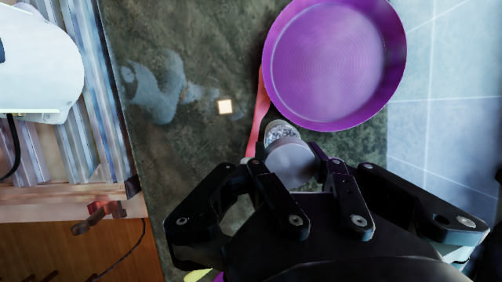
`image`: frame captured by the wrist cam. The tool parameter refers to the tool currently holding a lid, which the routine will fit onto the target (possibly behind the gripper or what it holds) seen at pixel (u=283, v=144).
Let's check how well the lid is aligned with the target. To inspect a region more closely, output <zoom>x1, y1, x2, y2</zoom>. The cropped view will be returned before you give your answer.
<zoom>240, 110, 350, 220</zoom>
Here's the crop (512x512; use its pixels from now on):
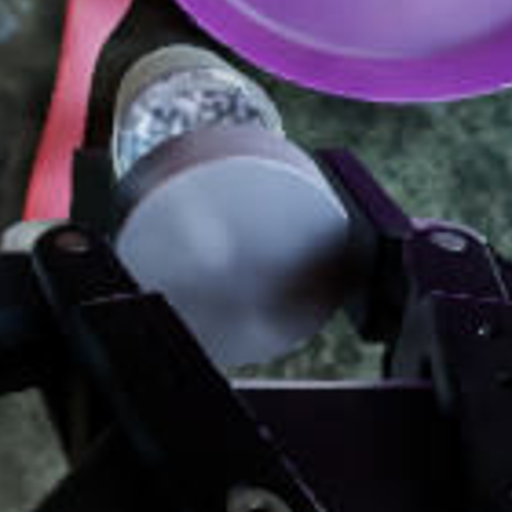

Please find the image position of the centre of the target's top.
(201, 159)

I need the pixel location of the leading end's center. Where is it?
(217, 227)

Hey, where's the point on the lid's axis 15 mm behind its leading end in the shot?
(232, 270)

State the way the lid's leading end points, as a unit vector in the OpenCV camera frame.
[0.01, -0.40, 0.92]

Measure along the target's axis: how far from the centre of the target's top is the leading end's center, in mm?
Hard to tell when looking along the axis: about 30 to 51 mm. A side view would help.

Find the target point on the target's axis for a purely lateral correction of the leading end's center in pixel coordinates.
(219, 200)

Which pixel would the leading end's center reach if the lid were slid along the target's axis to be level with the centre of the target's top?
(200, 182)

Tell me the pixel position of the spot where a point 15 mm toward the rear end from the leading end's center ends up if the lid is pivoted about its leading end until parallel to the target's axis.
(226, 252)

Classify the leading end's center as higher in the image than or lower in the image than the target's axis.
Lower

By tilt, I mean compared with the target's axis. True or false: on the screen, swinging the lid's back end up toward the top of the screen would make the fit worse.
False

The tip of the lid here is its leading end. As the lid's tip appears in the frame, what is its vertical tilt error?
Tip tilted up

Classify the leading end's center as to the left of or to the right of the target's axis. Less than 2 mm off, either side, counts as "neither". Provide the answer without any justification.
neither
